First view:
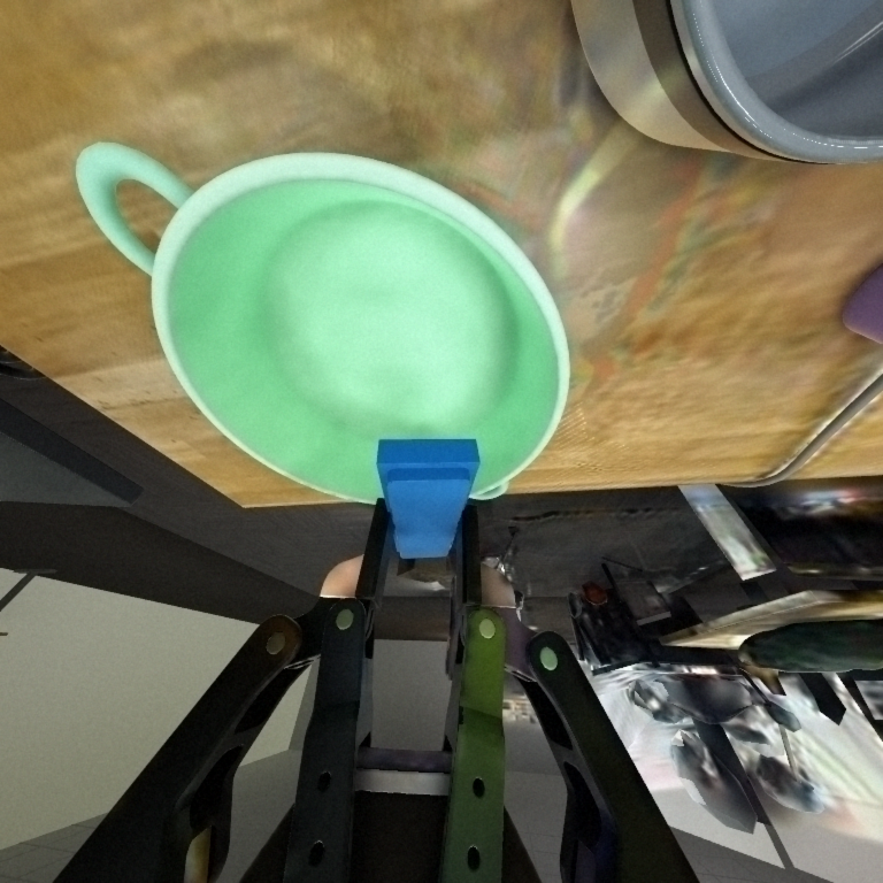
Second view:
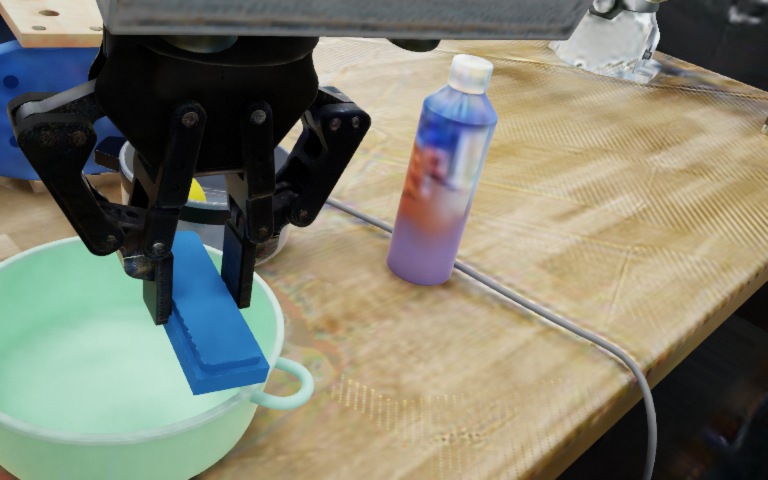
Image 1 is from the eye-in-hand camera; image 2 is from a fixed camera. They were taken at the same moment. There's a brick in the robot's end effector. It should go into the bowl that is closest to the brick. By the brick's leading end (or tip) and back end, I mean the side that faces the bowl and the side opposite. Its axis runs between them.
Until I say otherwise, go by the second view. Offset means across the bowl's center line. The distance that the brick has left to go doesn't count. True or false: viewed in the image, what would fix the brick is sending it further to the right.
False
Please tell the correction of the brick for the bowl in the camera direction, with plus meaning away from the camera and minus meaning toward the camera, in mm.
+22.9 mm
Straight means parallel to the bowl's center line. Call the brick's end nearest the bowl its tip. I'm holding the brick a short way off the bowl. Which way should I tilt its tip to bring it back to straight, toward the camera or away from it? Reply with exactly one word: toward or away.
toward
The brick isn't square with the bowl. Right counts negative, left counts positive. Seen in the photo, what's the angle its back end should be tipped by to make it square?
7°
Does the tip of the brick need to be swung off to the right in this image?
Yes.
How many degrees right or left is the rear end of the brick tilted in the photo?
7° right.
